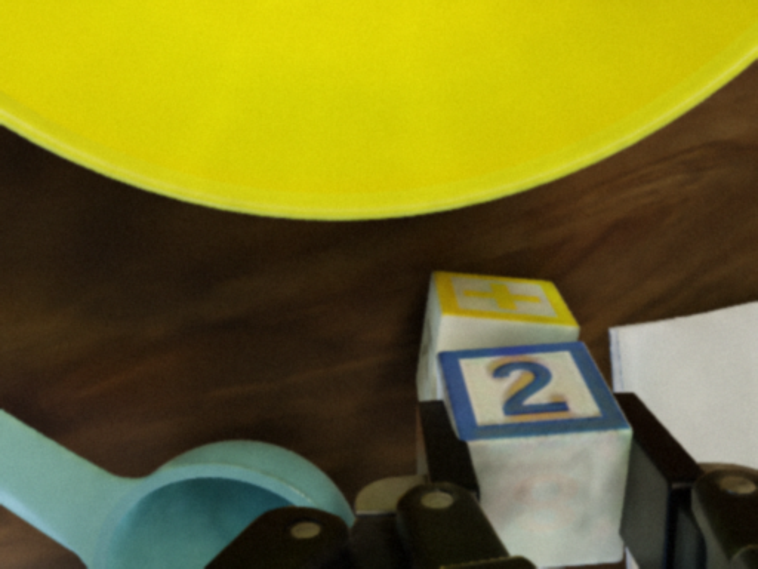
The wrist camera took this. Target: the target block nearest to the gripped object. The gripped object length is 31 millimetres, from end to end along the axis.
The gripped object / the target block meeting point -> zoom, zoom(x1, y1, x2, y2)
zoom(370, 270, 640, 540)
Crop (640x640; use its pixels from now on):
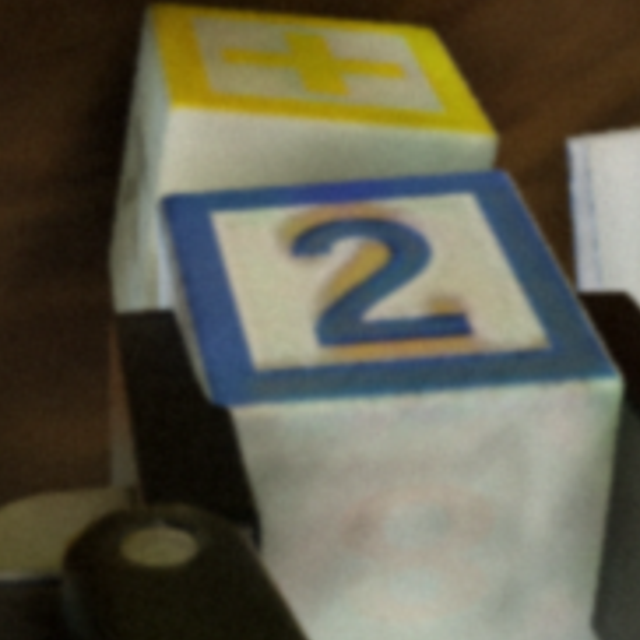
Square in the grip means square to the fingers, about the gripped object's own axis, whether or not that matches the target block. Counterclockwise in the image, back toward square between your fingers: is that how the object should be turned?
No
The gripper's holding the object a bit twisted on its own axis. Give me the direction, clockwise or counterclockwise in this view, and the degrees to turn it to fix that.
Clockwise, 3°
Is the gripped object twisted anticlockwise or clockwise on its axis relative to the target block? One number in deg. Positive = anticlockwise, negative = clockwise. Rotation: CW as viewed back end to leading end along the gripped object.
10
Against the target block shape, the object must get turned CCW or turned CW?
CW
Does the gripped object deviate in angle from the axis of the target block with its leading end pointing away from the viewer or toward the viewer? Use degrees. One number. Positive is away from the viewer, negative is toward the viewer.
-6
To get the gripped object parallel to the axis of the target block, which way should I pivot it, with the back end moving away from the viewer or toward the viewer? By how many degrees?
6 degrees toward
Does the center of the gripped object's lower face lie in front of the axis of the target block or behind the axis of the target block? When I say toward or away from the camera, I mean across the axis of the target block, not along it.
Behind
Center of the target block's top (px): (308, 271)
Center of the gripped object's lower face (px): (331, 325)
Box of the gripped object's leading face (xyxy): [153, 160, 508, 480]
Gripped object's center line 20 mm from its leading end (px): (379, 471)
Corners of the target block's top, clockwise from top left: (165, 103), (503, 134), (443, 429), (123, 402)
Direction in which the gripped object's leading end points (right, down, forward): [-0.05, -0.44, 0.90]
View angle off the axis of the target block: 29 degrees
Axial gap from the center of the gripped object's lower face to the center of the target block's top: 6.3 mm
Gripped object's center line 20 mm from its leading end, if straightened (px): (373, 450)
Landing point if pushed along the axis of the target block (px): (319, 291)
